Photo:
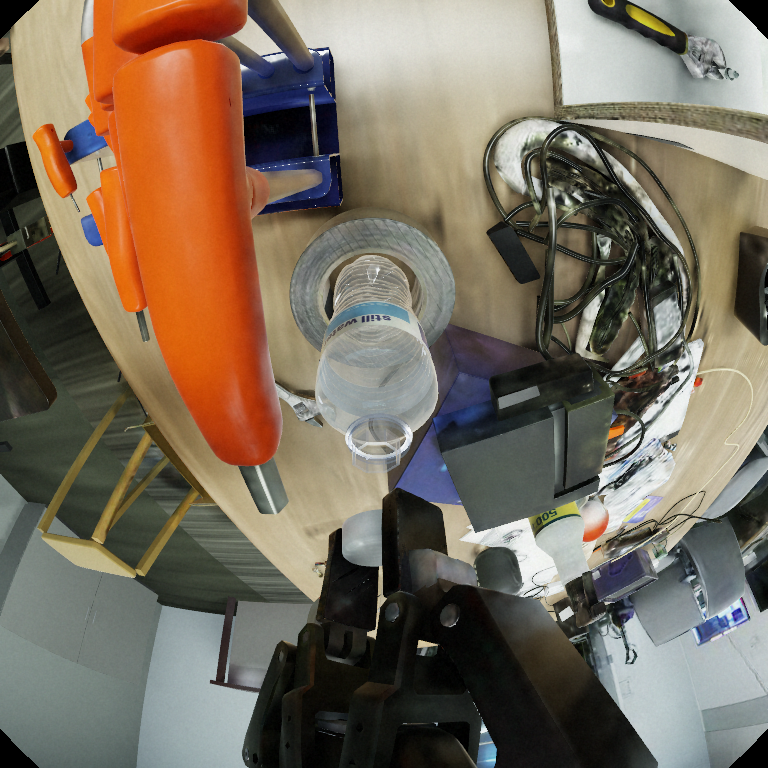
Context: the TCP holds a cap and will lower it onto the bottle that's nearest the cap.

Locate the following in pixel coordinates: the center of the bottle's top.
[375, 458]

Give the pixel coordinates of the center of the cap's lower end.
[378, 526]

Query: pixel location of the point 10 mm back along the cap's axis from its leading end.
[381, 551]

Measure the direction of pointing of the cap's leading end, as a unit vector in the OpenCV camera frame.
[-0.11, -0.65, 0.75]

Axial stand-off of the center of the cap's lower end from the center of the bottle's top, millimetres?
33 mm

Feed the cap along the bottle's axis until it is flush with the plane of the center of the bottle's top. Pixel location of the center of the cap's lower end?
[376, 458]

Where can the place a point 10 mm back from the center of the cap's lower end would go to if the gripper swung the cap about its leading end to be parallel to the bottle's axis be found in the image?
[379, 551]

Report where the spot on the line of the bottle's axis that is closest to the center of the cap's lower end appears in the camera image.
[377, 527]

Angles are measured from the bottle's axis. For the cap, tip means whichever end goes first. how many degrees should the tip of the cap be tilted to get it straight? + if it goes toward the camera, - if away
-2°

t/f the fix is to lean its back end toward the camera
true

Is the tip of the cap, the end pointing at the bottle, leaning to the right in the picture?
No

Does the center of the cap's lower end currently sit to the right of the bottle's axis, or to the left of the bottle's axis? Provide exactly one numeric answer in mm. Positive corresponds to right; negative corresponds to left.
0

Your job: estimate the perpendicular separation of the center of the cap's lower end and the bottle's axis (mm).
0 mm
